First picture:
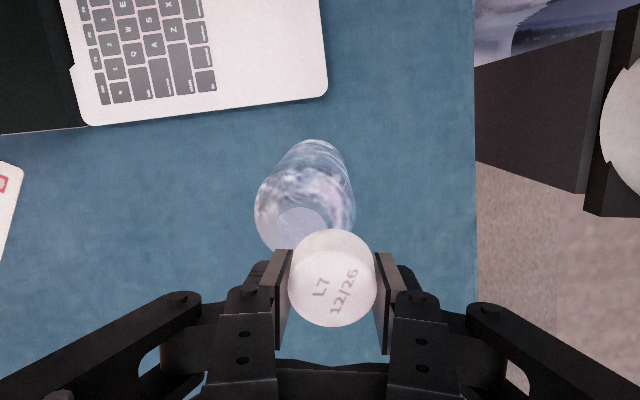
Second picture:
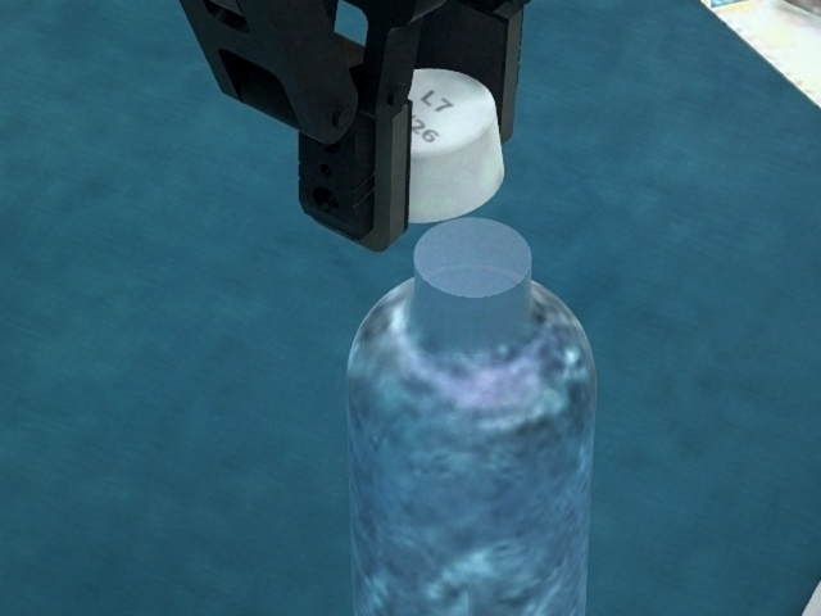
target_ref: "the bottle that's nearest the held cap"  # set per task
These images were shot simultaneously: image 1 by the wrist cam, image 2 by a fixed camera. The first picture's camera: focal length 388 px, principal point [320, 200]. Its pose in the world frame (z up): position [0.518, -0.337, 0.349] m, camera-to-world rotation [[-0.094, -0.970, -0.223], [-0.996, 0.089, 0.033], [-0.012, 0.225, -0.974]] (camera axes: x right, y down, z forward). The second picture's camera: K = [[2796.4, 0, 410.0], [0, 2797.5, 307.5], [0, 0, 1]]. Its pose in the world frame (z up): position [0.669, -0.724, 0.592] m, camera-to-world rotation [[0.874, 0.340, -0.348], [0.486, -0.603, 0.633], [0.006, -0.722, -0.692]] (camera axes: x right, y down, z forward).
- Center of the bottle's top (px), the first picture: [300, 234]
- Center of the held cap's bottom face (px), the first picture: [332, 265]
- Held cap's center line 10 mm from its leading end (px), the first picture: [332, 279]
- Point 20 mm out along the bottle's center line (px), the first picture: [297, 248]
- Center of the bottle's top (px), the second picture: [472, 256]
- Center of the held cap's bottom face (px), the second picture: [427, 177]
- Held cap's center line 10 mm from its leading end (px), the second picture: [423, 138]
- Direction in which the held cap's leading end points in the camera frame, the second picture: [0.10, 0.78, 0.62]
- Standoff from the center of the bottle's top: 32.3 mm
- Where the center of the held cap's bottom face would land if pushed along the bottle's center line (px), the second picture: [426, 289]
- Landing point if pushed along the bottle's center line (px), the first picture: [331, 238]

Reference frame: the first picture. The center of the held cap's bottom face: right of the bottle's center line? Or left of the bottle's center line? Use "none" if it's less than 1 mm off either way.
Right

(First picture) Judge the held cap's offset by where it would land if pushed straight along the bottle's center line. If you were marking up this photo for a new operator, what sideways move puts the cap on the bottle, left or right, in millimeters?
Left, 14.7 mm

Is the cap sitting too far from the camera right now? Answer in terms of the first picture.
Yes

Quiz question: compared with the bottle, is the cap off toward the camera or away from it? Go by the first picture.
Away from it

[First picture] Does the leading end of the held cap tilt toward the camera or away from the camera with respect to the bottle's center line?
Toward

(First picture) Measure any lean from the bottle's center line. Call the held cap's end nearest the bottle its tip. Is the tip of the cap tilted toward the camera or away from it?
toward

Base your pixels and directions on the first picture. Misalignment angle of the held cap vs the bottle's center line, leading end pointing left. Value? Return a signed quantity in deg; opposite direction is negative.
-1

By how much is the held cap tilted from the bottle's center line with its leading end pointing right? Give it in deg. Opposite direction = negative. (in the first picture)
1

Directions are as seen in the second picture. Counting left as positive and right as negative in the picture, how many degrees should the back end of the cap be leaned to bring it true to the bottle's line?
-6°

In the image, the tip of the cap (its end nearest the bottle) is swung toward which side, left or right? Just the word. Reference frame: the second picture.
right
